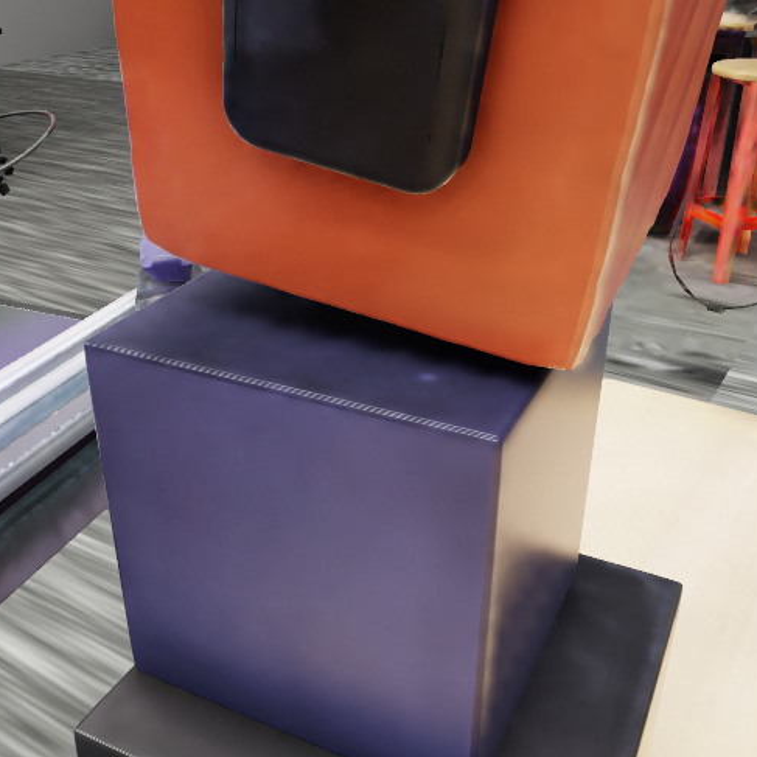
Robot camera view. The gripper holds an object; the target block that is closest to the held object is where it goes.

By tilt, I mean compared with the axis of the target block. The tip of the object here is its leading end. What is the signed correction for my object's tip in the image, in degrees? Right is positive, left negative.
3°
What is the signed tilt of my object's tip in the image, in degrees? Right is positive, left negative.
-3°
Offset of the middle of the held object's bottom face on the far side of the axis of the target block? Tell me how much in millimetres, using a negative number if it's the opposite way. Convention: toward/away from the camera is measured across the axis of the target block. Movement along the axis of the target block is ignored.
6.4
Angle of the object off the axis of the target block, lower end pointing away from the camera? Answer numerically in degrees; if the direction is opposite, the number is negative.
11
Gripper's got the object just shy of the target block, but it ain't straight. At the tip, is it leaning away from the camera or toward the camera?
Away
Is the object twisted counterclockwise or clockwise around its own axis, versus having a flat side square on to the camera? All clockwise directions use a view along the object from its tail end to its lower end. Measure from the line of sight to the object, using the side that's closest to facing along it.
clockwise
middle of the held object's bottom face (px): (428, 213)
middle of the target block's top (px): (370, 300)
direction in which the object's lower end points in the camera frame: [-0.02, 0.78, 0.62]
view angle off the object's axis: 62°
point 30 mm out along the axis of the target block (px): (371, 40)
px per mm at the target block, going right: 8.2
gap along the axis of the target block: 9.1 mm
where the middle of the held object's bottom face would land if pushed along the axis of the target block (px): (425, 282)
